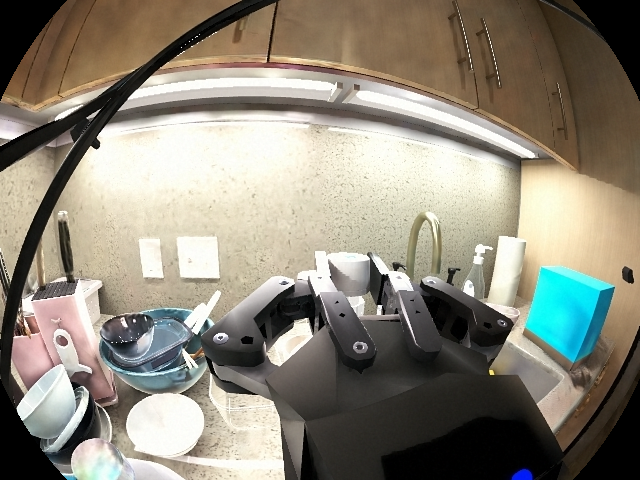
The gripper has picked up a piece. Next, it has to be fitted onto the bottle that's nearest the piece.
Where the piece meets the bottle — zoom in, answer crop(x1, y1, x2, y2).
crop(300, 250, 400, 350)
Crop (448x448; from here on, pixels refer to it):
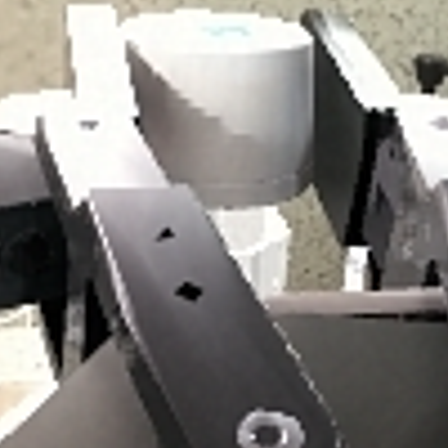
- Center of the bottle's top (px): [203, 220]
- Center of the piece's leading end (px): [207, 174]
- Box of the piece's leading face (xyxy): [102, 144, 311, 211]
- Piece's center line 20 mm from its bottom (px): [214, 49]
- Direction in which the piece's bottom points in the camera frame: [-0.03, 0.99, 0.12]
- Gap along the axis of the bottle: 0.0070 m
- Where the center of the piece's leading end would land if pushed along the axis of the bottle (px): [204, 216]
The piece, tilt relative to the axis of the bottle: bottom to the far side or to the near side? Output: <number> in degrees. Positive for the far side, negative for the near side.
-2
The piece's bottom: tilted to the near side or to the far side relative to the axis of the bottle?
Near side
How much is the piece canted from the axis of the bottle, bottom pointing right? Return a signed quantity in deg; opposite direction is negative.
+1
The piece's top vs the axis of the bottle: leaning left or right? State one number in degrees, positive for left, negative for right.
+1
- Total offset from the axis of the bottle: 0.0019 m
